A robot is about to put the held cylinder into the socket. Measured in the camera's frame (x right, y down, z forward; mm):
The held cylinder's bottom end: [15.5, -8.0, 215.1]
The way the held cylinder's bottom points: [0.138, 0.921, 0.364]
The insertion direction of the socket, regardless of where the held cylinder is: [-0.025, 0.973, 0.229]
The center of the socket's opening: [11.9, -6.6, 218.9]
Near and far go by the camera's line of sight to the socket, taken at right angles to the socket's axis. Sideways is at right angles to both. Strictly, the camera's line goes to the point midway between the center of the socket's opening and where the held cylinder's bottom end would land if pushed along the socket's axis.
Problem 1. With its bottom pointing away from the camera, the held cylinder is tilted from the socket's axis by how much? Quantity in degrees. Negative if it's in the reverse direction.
9
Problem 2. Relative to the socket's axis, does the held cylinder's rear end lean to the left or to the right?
Left
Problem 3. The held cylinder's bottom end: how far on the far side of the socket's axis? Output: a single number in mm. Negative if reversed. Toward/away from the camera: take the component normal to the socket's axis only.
-3.2
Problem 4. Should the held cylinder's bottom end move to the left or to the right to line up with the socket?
Left
